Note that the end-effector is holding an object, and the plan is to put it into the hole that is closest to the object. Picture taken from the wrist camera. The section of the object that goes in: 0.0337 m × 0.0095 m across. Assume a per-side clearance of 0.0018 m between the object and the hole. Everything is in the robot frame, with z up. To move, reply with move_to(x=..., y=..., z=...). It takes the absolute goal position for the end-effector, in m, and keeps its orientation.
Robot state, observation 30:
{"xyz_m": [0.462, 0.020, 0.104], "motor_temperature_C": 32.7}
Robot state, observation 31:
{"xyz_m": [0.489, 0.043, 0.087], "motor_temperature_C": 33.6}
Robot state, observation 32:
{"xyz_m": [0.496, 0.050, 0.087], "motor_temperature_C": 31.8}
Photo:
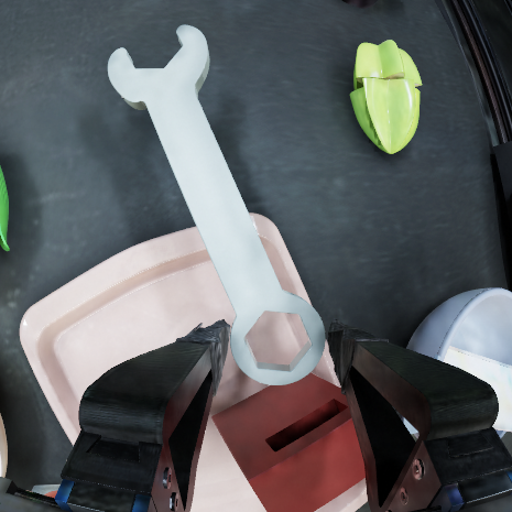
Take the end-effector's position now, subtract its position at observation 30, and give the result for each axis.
[0.034, 0.030, -0.017]
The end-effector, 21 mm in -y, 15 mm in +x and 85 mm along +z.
move_to(x=0.511, y=0.029, z=0.172)
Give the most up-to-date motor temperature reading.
31.8 C
